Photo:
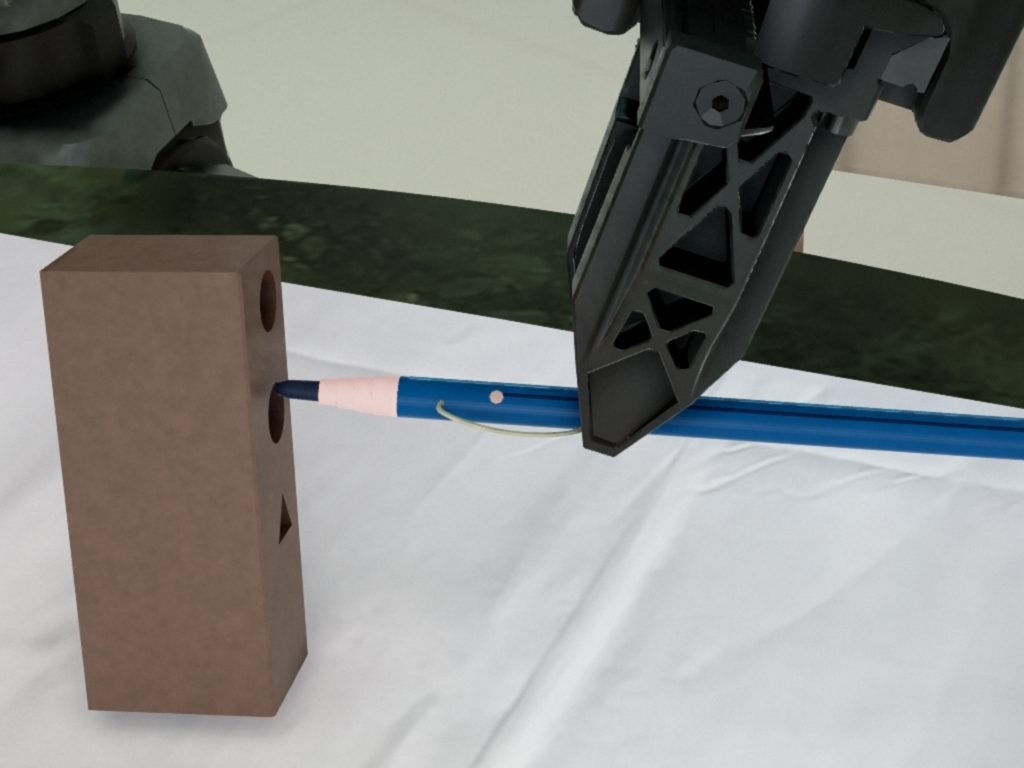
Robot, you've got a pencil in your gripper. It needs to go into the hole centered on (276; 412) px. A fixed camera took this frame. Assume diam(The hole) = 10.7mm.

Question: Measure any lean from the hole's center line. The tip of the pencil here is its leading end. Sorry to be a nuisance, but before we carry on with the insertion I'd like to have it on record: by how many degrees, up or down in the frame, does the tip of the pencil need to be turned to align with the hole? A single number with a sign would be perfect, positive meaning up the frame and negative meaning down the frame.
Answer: -3°
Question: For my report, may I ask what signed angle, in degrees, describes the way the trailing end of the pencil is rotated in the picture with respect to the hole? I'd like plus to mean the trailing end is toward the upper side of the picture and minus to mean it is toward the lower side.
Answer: -3°
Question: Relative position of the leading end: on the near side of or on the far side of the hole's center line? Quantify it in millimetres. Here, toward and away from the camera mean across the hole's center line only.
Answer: 6.3 mm to the near side
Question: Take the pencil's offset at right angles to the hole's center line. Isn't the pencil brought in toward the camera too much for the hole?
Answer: Yes
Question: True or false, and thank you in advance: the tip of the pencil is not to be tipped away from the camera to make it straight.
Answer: False
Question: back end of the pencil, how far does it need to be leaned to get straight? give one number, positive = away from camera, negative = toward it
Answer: -5°
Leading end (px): (273, 388)
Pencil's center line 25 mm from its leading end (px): (420, 398)
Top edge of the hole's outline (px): (277, 381)
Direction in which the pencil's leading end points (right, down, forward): [-1.00, -0.07, 0.05]
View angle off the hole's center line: 75°
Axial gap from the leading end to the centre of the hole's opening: 1.1 mm
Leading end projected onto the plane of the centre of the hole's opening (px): (267, 387)
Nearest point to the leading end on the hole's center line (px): (282, 413)
